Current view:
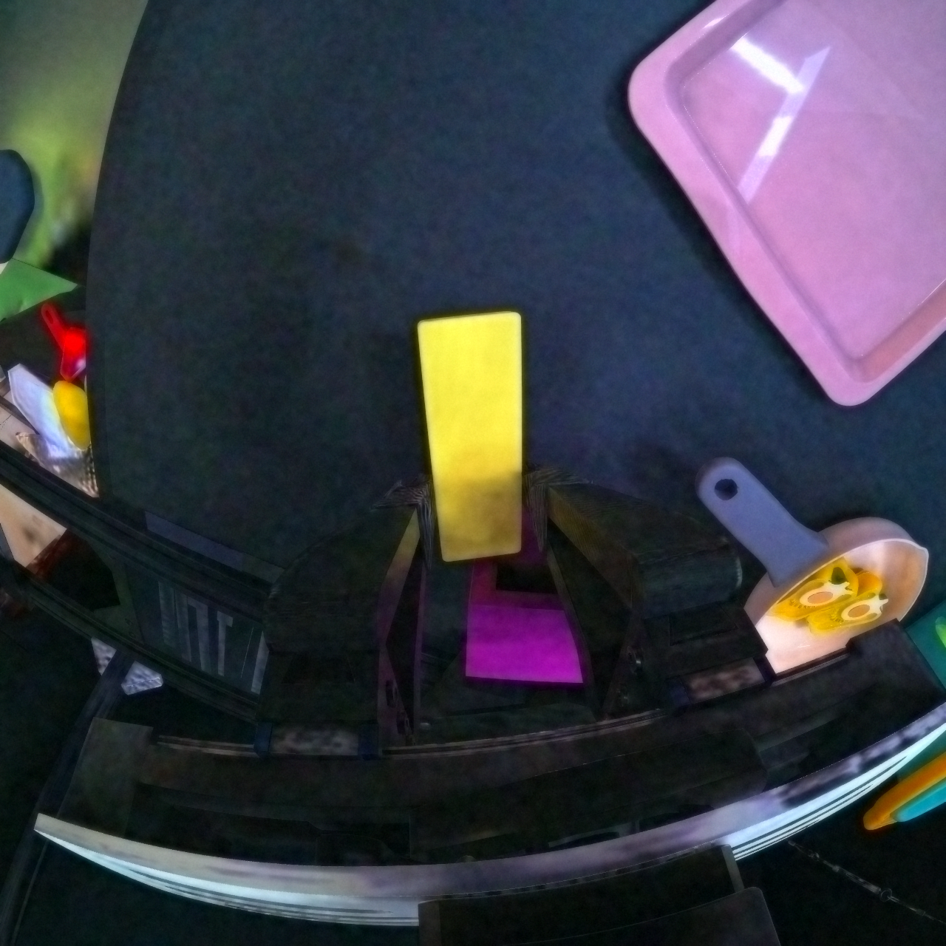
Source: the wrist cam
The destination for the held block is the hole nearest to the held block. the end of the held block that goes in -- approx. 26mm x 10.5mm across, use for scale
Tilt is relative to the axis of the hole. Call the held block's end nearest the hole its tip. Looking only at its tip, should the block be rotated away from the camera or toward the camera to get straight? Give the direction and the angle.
Away from the camera, 5.1°

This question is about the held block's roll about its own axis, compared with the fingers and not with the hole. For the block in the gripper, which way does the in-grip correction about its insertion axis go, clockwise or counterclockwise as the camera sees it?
clockwise

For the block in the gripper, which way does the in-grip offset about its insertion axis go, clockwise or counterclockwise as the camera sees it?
counterclockwise

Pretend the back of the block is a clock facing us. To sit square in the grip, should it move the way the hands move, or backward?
It should move the way the hands move, 2.6°.

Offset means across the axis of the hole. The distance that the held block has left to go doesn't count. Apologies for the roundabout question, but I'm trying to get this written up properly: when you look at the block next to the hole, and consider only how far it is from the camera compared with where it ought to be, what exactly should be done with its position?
Move it closer to the camera

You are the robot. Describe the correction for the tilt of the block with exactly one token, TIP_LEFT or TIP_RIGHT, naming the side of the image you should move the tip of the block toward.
TIP_LEFT

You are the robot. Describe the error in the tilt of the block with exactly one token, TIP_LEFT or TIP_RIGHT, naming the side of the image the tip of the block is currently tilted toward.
TIP_RIGHT

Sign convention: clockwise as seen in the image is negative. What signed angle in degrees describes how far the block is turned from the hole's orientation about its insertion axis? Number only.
12.5

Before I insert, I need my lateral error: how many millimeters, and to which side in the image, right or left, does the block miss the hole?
20 mm, left

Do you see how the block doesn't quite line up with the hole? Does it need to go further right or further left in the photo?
It needs to go further right.
